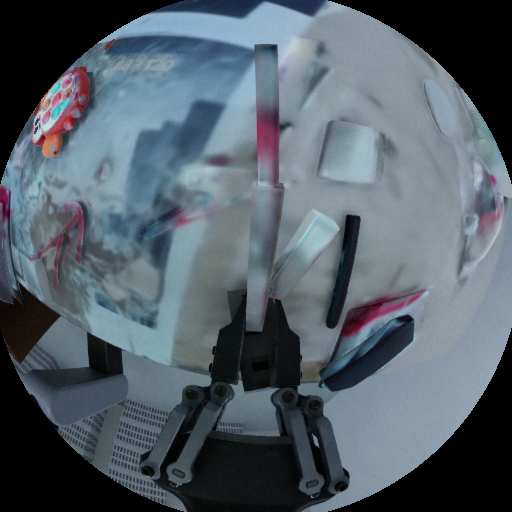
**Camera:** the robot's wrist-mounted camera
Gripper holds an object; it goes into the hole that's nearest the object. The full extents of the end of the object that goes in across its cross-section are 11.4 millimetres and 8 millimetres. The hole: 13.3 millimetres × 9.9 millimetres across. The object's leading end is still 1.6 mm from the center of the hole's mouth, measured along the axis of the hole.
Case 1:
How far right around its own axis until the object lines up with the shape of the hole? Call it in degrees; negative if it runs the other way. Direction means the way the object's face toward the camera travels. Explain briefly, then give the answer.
Across its leading end, its midline runs from (246, 325) to (262, 326)
Matched to the hole, that would run from (246, 327) to (262, 325)
So it's rolled about 14° left
Answer: 14

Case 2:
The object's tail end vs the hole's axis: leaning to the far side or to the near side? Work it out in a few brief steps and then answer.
If it were straight, the object would be seen about 23° from end-on
It's seen about 30° from end-on
Its tail end leans 30 - 23 = 7° to the far side, so its leading end points to the near side
Answer: Far side

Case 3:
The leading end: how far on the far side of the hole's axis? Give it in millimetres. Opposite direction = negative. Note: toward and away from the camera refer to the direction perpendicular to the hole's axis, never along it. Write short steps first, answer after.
Leading end at (254, 326), hole at (253, 327)
Gap along the axis ≈ 1.6 mm
Pushed straight in, it lands at (254, 327)
Its miss has a component of 0.7 px to the far side
Scale that way ≈ 1.32 px/mm
Offset = 0.7 / 1.32 = 0.5 mm
Answer: 0.5

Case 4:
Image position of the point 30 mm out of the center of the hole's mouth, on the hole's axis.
(255, 306)

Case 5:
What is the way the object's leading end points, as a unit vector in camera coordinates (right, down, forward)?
[-0.04, 0.79, 0.62]

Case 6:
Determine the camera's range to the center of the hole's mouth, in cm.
12.8 cm

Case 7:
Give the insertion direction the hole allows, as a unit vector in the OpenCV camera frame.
[-0.04, 0.71, 0.70]

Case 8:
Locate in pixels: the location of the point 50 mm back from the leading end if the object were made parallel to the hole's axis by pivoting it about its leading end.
(257, 282)
